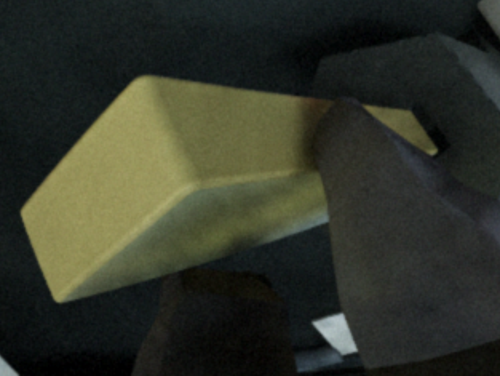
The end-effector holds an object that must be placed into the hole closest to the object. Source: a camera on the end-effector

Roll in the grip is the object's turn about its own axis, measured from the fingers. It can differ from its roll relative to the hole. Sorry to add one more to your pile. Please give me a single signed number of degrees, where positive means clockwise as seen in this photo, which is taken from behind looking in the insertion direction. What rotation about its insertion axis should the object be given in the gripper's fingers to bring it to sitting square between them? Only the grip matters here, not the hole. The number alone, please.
-2
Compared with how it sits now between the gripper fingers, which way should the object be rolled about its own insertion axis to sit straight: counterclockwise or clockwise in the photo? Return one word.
counterclockwise
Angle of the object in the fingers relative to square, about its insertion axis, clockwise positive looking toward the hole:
+2°
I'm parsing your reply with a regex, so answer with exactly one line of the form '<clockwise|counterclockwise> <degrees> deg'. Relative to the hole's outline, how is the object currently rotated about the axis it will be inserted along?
clockwise 2 deg
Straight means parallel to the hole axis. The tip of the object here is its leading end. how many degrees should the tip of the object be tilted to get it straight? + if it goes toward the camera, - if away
+6°
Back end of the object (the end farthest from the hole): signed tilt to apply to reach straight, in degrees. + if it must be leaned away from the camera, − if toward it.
6°
